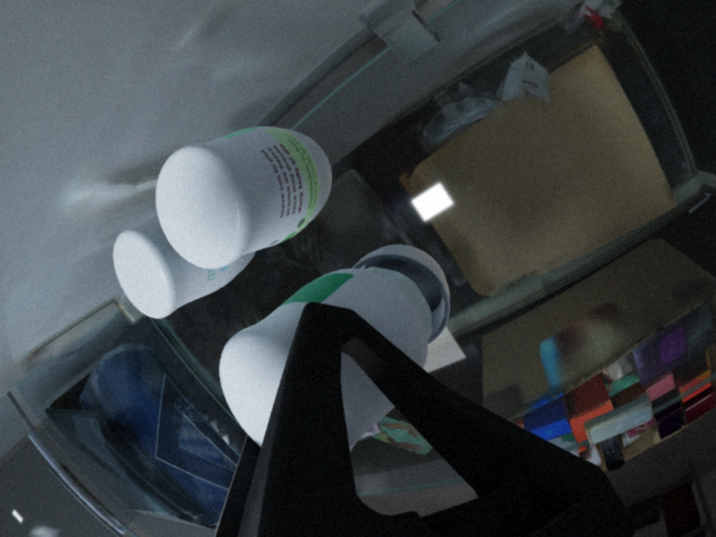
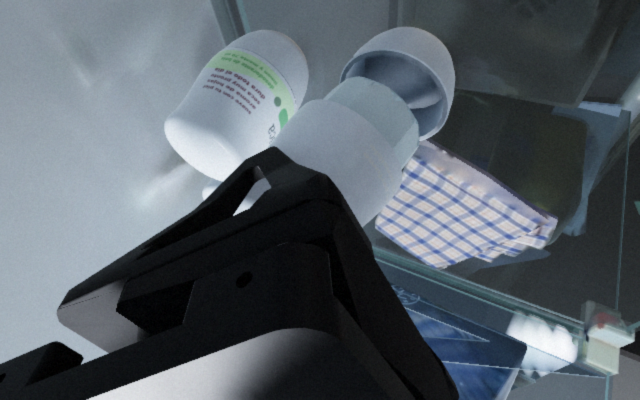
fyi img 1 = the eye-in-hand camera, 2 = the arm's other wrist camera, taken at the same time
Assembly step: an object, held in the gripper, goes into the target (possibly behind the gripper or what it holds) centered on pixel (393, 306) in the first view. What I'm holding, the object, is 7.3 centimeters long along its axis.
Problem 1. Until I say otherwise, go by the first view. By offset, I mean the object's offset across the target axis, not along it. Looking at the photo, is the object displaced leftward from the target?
Yes
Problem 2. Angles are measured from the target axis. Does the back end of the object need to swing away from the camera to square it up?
Yes
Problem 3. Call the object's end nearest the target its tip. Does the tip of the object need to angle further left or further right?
Further left
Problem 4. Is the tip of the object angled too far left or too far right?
Too far right
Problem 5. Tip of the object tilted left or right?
Right
